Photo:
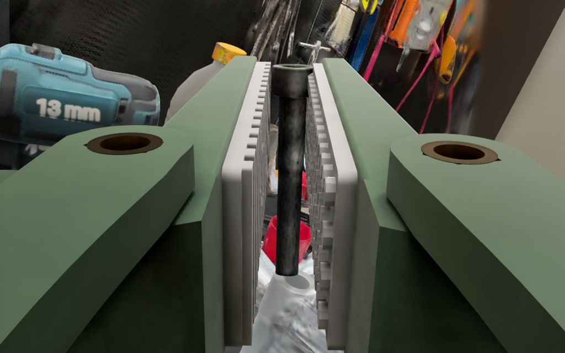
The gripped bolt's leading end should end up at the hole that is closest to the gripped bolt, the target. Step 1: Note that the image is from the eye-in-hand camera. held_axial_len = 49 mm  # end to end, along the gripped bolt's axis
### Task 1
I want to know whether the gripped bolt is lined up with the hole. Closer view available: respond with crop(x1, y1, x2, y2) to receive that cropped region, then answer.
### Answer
crop(250, 140, 410, 300)
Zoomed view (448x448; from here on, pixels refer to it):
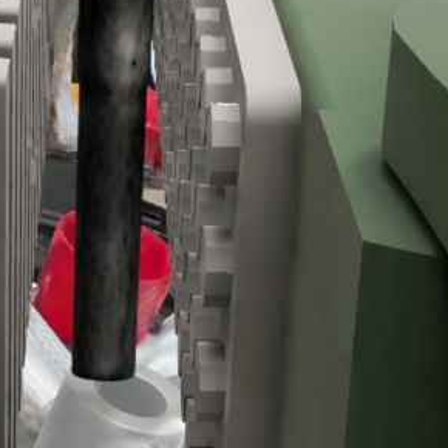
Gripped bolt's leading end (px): [103, 376]
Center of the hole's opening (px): [131, 392]
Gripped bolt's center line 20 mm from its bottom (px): [110, 157]
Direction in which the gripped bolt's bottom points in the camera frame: [-0.03, 0.94, 0.35]
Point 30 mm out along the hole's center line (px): [262, 90]
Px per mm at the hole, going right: 11.6
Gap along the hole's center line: 2 mm
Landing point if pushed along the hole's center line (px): [93, 397]
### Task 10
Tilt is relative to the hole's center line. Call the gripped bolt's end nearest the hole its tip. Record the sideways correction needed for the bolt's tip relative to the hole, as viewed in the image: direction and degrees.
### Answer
Left, 18°
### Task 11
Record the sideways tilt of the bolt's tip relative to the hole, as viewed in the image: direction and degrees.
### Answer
Right, 18°
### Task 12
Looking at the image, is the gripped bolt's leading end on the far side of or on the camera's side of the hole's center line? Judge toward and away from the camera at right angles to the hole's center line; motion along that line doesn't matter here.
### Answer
Camera's side
